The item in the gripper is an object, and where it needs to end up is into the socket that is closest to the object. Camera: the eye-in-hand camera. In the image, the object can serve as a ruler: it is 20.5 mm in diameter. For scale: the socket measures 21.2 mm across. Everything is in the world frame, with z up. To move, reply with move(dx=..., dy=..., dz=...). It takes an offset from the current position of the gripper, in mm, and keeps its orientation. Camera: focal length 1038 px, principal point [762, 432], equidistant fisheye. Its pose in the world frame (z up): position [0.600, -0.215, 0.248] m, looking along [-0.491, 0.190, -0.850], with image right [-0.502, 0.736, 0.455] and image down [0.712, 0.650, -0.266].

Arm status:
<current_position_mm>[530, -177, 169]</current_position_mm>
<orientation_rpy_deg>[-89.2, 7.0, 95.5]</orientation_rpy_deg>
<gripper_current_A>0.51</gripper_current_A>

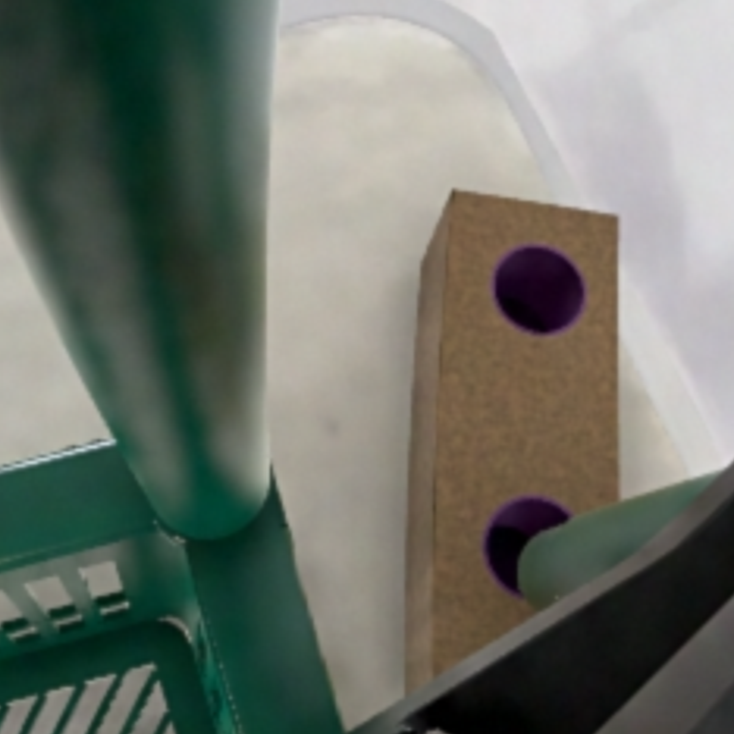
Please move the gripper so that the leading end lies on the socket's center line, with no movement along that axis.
move(dx=-6, dy=-6, dz=0)

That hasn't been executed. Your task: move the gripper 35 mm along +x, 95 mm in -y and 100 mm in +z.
move(dx=35, dy=-95, dz=100)
